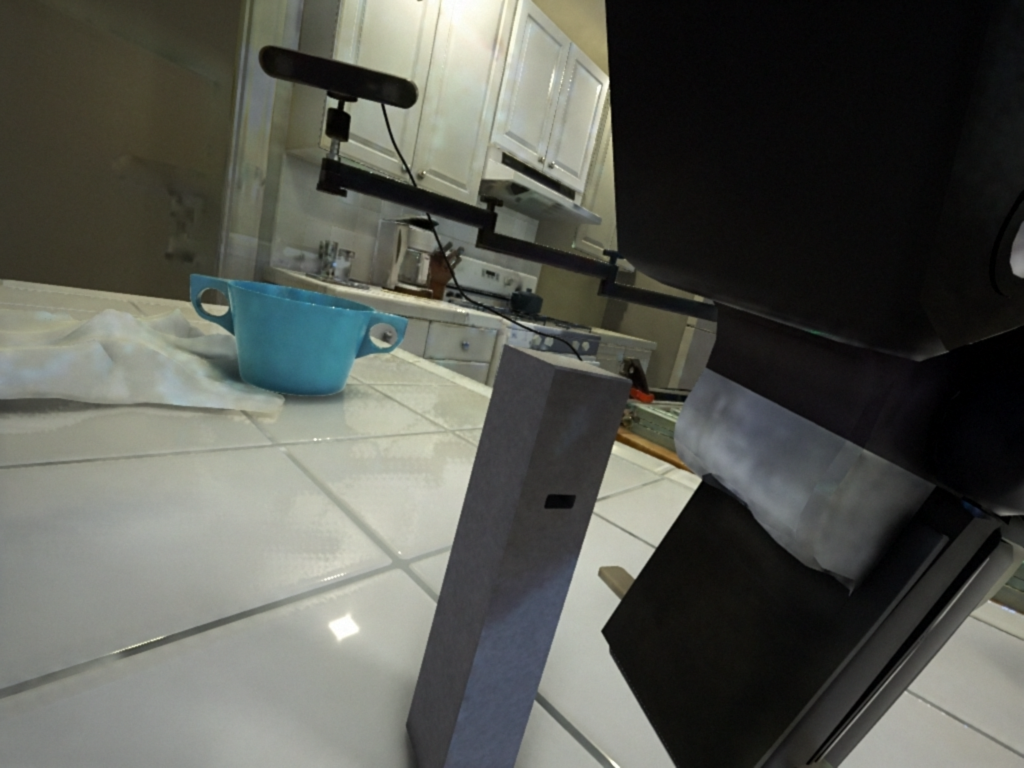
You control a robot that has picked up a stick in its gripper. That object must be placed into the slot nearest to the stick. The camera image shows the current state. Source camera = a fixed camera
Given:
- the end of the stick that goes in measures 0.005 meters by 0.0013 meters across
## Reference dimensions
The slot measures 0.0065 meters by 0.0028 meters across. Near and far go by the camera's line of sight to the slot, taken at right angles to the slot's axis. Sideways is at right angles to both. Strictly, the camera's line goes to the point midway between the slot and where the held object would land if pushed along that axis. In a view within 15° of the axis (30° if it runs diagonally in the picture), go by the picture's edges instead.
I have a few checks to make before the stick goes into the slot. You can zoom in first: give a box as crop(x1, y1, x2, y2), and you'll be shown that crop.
crop(530, 460, 670, 600)
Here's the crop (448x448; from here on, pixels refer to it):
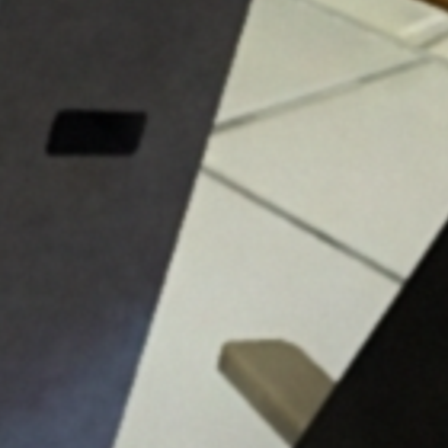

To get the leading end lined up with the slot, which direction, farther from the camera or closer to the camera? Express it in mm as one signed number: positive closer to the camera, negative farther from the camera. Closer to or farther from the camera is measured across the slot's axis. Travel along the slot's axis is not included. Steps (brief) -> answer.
Leading end at (251, 351), slot at (97, 133)
Gap along the axis ≈ 12.5 mm
Pushed straight in, it lands at (109, 217)
Its miss has a component of 64.2 px farther from the camera
Scale that way ≈ 12.71 px/mm
Offset = 64.2 / 12.71 = 5.1 mm
Answer: +5.1
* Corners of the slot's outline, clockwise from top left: (56, 109), (149, 111), (136, 155), (42, 155)
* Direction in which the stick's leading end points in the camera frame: [-0.39, -0.21, 0.90]
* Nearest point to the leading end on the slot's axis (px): (241, 258)
